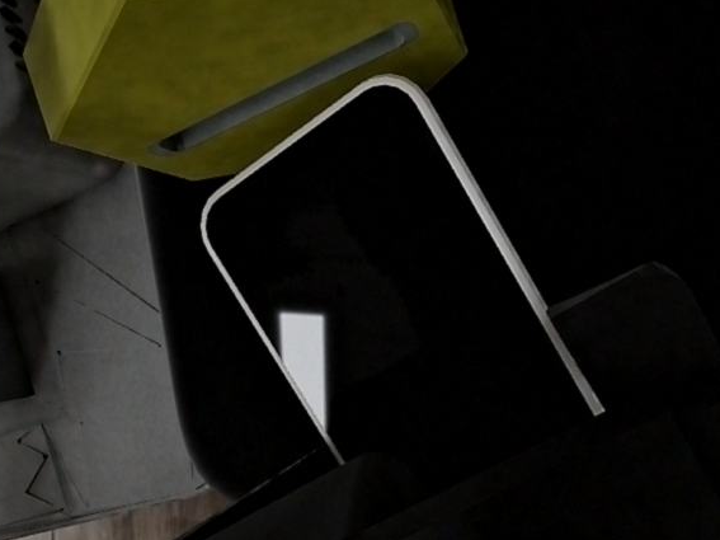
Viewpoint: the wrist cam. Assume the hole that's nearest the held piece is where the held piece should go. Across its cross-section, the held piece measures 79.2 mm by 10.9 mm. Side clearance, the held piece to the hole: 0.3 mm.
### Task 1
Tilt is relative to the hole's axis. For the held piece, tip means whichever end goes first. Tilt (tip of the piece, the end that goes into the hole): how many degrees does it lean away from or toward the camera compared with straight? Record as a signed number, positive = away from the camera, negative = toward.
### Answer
-3°
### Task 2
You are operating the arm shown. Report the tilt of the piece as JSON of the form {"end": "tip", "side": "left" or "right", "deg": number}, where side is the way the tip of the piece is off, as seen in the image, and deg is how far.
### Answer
{"end": "tip", "side": "left", "deg": 14}
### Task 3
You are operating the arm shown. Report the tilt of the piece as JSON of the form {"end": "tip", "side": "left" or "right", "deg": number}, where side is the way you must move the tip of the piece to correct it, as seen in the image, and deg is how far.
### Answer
{"end": "tip", "side": "right", "deg": 14}
